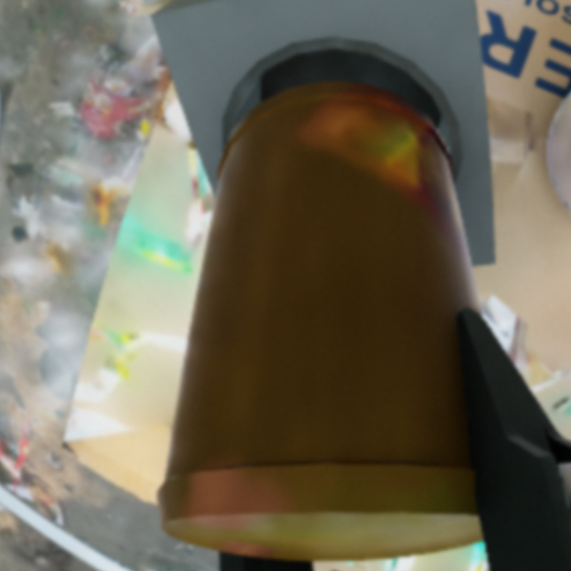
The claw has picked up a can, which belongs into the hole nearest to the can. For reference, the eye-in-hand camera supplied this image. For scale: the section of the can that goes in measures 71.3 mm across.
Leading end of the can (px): (336, 175)
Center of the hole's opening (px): (339, 154)
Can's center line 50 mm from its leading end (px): (338, 314)
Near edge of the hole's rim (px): (361, 50)
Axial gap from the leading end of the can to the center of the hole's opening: 12.1 mm
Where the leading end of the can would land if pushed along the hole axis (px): (340, 155)
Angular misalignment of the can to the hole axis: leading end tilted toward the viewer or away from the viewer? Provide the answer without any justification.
Toward
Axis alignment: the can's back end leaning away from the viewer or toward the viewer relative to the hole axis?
Away
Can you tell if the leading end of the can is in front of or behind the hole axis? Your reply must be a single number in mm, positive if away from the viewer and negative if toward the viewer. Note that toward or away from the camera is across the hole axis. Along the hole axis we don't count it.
0.2
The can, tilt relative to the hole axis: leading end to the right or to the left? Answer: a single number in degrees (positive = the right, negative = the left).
-9
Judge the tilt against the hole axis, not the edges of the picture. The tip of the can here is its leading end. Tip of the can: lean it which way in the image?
Right
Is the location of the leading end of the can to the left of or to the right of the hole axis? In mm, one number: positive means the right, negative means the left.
0.2
